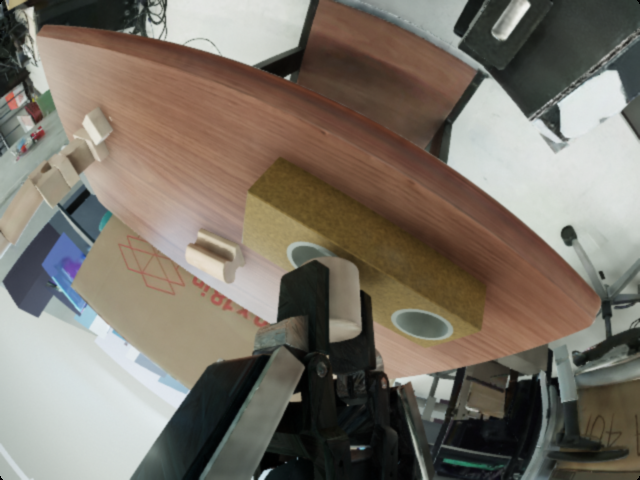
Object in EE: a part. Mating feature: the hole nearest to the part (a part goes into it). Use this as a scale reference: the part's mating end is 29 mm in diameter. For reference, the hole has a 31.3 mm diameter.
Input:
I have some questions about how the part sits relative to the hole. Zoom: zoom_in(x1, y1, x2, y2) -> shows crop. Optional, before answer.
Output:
zoom_in(260, 150, 440, 330)
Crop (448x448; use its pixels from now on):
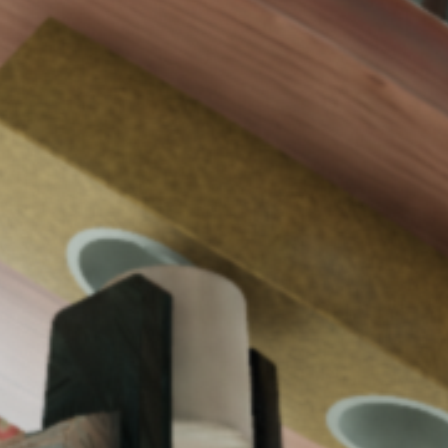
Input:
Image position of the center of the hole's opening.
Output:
[144, 289]
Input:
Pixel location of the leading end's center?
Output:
[169, 307]
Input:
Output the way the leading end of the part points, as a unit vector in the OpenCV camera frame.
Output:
[0.02, -0.78, 0.63]
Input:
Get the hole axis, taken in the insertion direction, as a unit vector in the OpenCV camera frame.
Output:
[0.42, -0.72, 0.56]
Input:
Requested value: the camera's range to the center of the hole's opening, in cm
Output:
14.2 cm
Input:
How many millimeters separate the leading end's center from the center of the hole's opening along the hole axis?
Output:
7 mm
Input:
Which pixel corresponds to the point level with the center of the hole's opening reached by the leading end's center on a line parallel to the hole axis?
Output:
[183, 280]
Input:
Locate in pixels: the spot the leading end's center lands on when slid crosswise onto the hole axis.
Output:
[131, 314]
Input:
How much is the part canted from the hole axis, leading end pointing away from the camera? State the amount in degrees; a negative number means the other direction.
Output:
+7
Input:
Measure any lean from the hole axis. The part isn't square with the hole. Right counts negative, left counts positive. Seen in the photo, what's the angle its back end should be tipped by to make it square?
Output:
23°
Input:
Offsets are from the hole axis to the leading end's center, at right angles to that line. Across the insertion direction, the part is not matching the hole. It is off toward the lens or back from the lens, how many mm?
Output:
Toward the lens, 11 mm.
